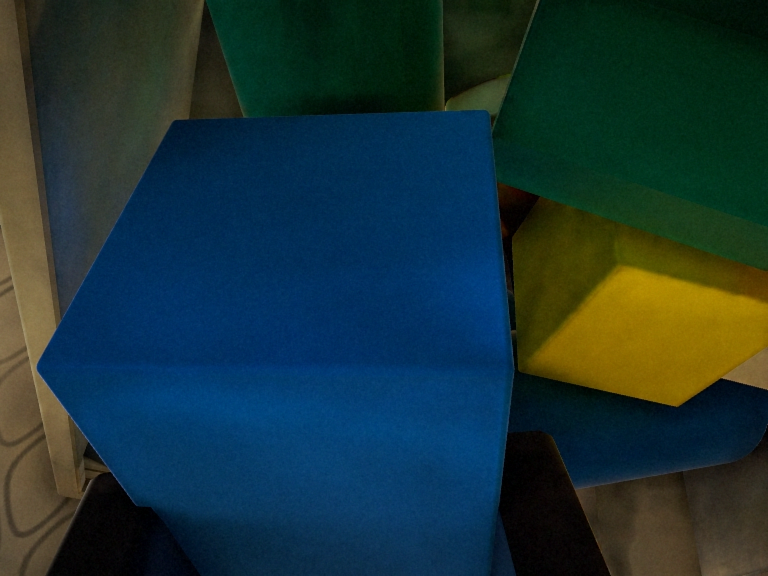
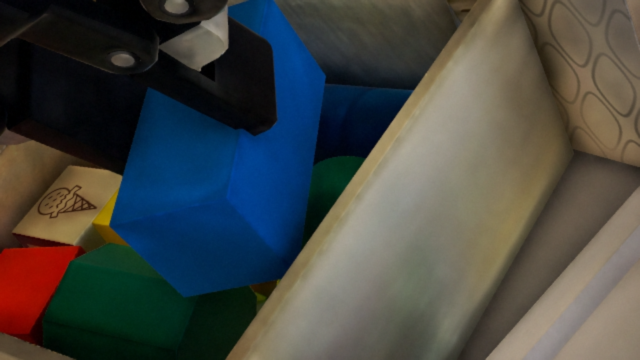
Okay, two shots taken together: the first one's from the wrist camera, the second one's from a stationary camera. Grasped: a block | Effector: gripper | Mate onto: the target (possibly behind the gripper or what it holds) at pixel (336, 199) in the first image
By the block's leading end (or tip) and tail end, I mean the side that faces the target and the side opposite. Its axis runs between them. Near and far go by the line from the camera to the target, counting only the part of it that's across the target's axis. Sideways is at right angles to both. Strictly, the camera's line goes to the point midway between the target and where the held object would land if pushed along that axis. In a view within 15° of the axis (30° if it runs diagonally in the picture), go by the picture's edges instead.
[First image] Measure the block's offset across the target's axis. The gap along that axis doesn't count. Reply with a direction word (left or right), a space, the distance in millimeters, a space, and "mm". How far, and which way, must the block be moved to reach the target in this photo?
left 5.4 mm

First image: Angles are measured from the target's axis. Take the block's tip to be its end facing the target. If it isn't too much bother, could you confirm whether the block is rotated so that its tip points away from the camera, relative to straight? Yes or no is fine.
Yes

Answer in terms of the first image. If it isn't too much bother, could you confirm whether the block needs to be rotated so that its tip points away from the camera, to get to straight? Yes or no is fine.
No

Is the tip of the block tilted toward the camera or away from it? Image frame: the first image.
away
